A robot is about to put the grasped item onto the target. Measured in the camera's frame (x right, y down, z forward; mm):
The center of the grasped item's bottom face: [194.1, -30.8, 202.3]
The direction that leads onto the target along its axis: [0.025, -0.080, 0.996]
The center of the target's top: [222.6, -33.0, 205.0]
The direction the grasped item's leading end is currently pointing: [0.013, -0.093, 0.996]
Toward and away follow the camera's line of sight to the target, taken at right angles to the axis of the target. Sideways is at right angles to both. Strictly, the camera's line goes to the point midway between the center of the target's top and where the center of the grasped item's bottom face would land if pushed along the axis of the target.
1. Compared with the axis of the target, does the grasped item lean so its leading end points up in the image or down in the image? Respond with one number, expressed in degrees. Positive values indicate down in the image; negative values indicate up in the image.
-1

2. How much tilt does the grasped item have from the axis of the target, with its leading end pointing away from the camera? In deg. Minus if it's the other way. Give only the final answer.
-1

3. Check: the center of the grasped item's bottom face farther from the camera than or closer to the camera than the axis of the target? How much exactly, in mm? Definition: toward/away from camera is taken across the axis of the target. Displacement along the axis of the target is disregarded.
28.5 mm closer
